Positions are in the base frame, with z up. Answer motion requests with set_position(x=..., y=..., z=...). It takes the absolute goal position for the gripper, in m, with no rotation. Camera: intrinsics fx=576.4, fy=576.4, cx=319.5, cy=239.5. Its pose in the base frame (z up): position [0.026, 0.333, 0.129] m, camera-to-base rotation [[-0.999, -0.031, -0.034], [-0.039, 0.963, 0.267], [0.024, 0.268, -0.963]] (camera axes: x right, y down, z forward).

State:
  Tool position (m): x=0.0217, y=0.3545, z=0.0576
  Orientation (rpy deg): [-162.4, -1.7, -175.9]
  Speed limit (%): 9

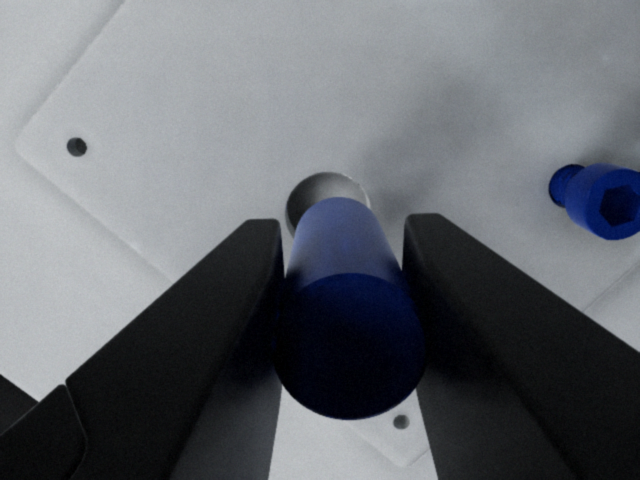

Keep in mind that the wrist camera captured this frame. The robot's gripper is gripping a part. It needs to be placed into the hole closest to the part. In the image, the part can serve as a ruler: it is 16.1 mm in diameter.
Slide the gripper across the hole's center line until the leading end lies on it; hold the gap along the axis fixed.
set_position(x=0.0232, y=0.3526, z=0.0576)
